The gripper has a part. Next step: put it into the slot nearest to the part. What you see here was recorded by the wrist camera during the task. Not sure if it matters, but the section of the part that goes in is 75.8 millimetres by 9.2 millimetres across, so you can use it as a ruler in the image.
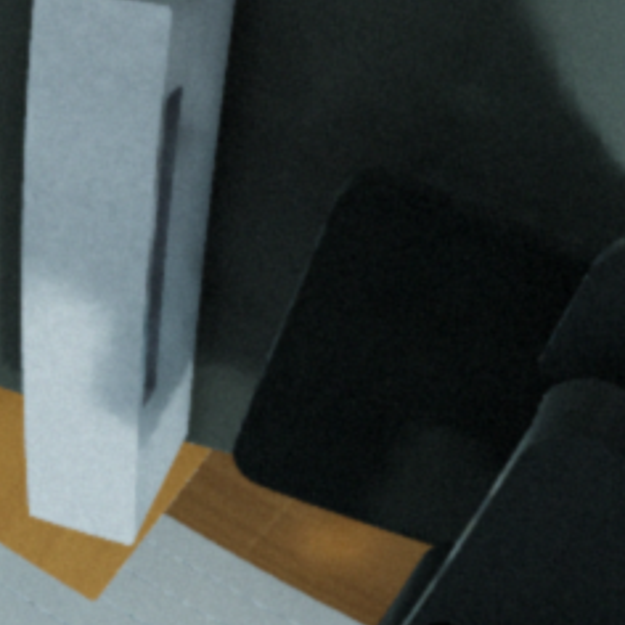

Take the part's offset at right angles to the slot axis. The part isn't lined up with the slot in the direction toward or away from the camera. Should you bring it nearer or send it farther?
Farther
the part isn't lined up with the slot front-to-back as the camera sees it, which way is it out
forward, toward the camera
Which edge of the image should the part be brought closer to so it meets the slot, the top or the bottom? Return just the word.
top
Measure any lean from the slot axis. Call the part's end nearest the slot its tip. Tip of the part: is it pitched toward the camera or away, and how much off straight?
Toward, 8°
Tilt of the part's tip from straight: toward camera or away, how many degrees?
Toward, 8°
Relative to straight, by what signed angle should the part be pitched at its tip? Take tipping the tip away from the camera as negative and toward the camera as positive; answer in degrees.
-8°
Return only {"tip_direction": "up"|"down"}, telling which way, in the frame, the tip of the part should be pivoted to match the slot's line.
{"tip_direction": "down"}
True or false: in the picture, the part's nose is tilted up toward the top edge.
True
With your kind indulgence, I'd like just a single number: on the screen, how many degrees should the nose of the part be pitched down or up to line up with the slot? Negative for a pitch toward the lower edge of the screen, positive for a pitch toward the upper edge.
-10°
